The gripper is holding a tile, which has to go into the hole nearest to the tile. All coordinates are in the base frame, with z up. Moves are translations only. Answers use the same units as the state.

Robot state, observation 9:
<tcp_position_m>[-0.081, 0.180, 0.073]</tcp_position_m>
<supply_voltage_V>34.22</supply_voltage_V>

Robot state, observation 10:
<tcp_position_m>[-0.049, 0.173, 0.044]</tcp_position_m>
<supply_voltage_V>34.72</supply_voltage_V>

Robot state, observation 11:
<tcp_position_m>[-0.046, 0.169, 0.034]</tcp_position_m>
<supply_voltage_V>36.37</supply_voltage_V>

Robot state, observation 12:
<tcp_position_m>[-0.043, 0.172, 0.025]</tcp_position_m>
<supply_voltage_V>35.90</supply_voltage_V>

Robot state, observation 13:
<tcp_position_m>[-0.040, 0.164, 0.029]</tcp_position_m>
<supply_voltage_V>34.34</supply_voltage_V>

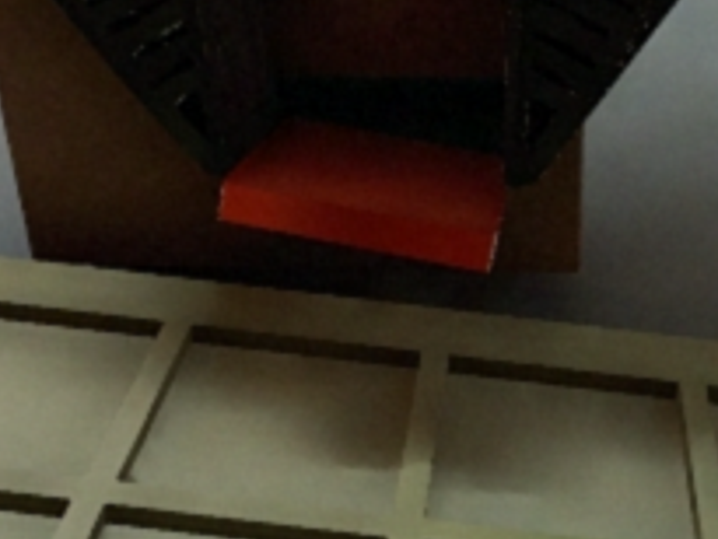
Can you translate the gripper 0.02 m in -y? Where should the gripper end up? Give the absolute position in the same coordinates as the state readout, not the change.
[-0.040, 0.144, 0.029]
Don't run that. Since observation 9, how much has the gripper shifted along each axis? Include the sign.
[0.041, -0.016, -0.044]
